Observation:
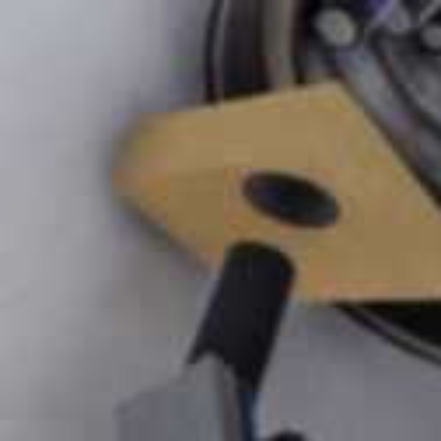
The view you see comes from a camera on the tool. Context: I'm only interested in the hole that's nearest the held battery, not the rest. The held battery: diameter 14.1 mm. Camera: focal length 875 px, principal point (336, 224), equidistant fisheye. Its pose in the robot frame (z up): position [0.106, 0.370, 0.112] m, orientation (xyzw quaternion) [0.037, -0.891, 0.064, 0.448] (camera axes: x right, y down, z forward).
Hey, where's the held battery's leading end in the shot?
(262, 257)
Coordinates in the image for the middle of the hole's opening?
(290, 201)
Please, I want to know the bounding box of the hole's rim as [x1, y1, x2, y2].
[250, 176, 331, 224]
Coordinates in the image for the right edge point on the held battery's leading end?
(296, 269)
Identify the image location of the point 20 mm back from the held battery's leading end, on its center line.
(231, 348)
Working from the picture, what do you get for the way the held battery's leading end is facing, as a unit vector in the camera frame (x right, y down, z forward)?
[0.23, -0.77, 0.59]
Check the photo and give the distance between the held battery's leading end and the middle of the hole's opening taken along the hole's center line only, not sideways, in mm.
9.1 mm
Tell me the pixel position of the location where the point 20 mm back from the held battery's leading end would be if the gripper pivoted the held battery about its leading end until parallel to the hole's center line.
(229, 354)
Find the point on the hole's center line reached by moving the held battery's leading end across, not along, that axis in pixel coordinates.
(276, 243)
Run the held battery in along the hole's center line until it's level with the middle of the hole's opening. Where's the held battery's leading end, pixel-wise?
(276, 216)
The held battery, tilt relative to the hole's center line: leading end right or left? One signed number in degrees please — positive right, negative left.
0
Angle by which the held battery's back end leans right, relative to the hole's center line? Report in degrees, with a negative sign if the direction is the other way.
0
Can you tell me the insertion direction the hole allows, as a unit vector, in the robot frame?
[-0.42, -0.91, 0.00]
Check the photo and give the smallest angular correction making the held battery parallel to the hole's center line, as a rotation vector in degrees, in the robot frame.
[-5, 3, 6]
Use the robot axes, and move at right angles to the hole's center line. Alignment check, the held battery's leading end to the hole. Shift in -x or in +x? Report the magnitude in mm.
+x, 3.7 mm
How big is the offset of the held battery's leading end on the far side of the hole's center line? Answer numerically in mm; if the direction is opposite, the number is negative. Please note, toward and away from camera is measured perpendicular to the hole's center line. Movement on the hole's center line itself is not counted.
7.6
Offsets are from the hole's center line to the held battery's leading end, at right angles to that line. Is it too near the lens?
No
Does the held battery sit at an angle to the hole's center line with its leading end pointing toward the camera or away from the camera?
Away
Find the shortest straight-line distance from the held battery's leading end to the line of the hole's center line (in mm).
7.7 mm
